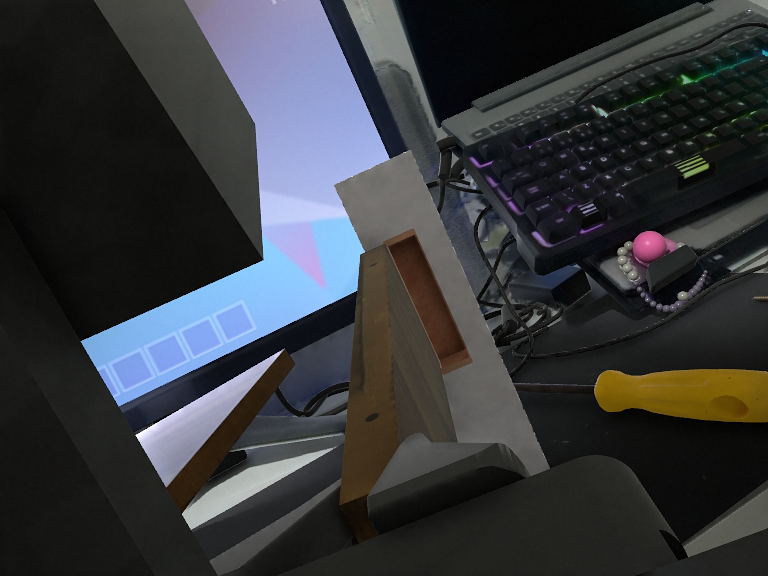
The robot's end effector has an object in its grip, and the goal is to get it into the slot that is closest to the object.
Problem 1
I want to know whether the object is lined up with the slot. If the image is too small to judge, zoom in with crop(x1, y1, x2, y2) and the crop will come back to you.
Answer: crop(230, 150, 570, 490)
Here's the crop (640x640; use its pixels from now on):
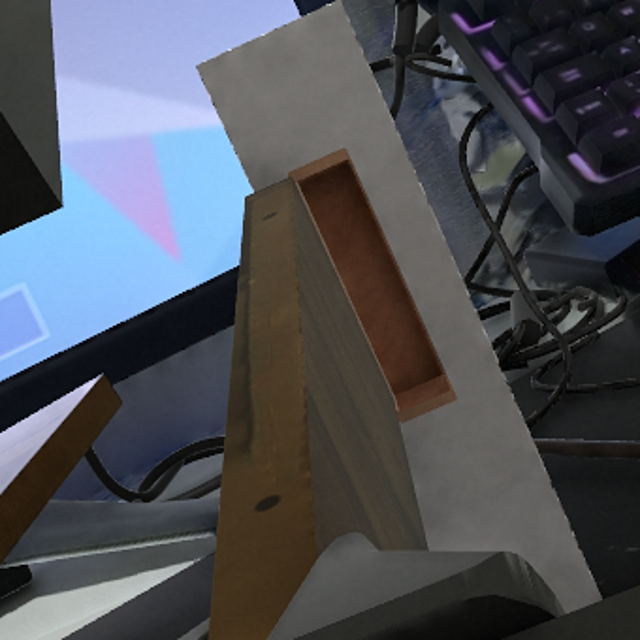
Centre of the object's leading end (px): x=321, y=300
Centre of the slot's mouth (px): x=373, y=288

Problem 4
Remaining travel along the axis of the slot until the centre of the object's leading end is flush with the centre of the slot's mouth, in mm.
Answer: Hard to tell from nearly end-on: probably 2 to 38 mm. A side view would help.
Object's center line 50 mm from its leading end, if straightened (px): x=325, y=348
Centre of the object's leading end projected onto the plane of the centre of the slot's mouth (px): x=320, y=292

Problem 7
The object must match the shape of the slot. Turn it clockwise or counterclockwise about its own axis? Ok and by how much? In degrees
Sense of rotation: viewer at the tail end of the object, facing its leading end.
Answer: 0 degrees

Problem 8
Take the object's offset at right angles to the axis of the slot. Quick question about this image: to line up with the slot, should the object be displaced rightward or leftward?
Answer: It should be displaced rightward.

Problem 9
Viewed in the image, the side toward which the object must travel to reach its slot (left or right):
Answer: Right

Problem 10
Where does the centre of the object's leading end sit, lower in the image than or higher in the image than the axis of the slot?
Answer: Lower

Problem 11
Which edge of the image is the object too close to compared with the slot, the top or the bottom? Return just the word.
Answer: bottom

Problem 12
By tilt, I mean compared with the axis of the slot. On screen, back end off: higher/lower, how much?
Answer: Lower, 6°

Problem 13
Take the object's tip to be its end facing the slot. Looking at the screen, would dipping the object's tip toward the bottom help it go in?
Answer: Yes

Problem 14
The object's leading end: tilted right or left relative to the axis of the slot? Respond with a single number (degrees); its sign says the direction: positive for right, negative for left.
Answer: -1
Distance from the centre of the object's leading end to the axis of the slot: 14.0 mm
